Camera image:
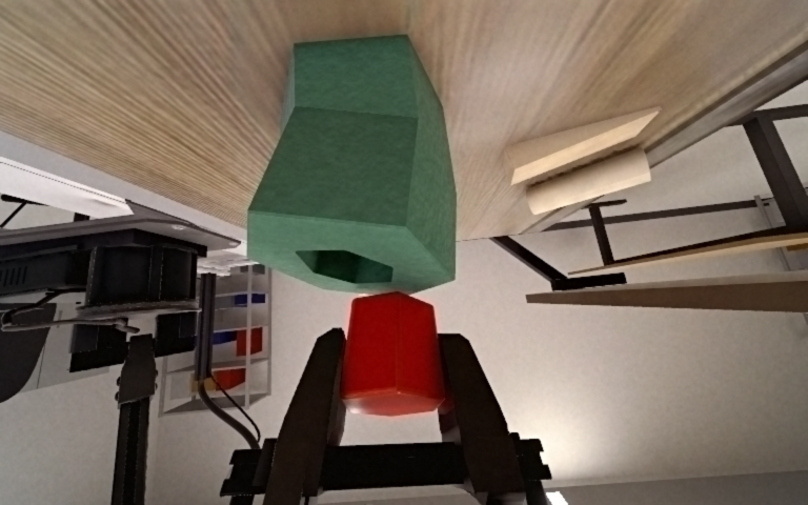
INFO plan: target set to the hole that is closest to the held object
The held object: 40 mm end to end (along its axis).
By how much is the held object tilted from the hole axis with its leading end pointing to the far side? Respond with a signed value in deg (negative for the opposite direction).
19
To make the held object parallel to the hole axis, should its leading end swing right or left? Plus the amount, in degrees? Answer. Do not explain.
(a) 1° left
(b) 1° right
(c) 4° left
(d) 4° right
d
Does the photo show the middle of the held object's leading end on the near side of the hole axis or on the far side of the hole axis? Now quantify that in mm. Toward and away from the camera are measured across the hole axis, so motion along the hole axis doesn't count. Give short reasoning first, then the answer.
Leading end at (393, 312), hole at (349, 269)
Gap along the axis ≈ 12.8 mm
Pushed straight in, it lands at (396, 288)
Its miss has a component of 11.3 px to the far side
Scale that way ≈ 0.64 px/mm
Offset = 11.3 / 0.64 = 17.7 mm
Answer: far side, 17.7 mm
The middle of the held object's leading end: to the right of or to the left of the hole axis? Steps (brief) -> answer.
Leading end at (393, 312), hole at (349, 269)
Gap along the axis ≈ 12.8 mm
Pushed straight in, it lands at (396, 288)
Its miss has a component of 49.1 px right
Scale that way ≈ 2.08 px/mm
Offset = 49.1 / 2.08 = 23.6 mm
Answer: right
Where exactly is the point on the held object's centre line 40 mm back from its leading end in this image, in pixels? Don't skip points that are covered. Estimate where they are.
(394, 406)
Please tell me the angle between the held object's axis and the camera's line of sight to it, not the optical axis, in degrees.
60°
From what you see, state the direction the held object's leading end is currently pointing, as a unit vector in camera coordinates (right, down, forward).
[-0.03, -0.73, 0.69]
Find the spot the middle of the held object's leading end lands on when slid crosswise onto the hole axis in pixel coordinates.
(343, 297)
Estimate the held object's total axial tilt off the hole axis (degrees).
20°
